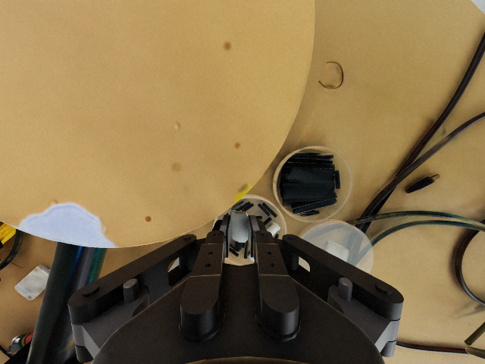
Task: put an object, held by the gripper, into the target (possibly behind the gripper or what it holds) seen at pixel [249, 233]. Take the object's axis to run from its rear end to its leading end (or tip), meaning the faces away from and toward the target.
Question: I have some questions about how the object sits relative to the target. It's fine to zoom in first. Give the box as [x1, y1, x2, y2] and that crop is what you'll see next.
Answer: [120, 90, 320, 290]
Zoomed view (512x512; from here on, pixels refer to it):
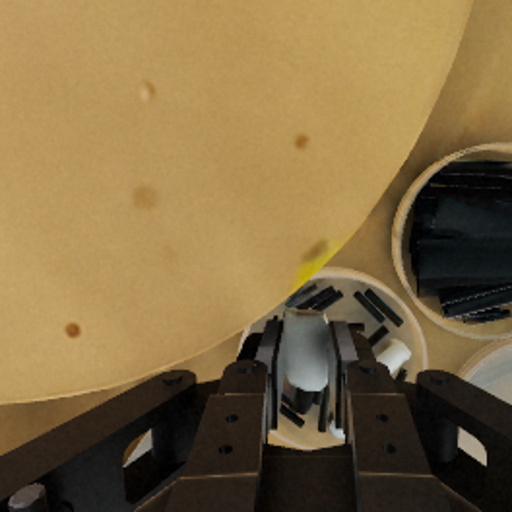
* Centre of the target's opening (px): (332, 367)
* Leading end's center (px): (305, 345)
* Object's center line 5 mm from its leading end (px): (305, 351)
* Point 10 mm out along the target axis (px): (334, 377)
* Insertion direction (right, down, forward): [-0.02, -0.15, 0.99]
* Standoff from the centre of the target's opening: 28 mm
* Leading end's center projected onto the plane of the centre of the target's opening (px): (305, 319)
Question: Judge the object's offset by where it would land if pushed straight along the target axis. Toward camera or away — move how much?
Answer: 25 mm away from the camera.
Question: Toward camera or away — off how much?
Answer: 25 mm toward the camera.
